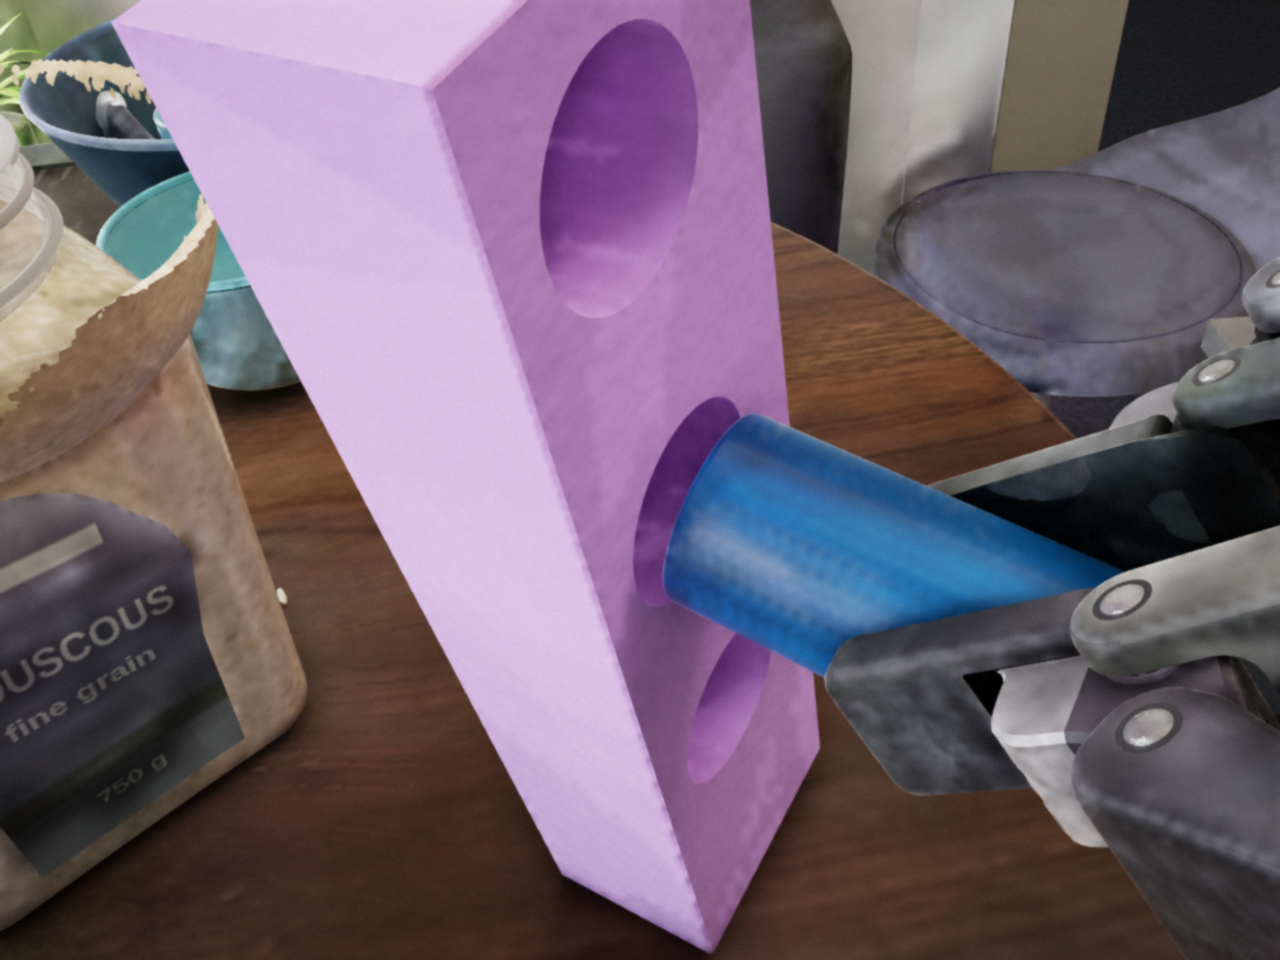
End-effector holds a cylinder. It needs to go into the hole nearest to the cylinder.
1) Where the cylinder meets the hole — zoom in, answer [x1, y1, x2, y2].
[480, 230, 970, 720]
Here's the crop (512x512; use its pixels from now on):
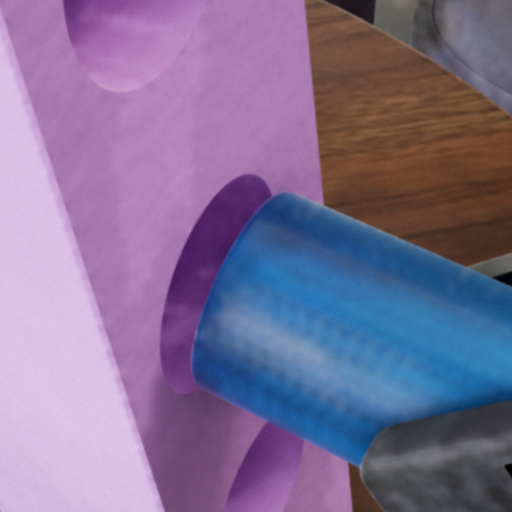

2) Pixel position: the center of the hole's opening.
(221, 285)

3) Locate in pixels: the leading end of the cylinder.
(241, 287)

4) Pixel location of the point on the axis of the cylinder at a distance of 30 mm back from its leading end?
(448, 384)

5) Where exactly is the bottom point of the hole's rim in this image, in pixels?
(182, 394)

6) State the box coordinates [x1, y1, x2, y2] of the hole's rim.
[159, 174, 274, 393]

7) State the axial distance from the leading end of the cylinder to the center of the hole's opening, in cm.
0.30 cm

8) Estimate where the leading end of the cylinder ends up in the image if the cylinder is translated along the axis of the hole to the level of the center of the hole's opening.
(222, 280)

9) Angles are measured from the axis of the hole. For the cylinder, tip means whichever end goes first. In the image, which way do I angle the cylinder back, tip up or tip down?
Tip down

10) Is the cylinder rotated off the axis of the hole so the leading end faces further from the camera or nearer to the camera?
Nearer
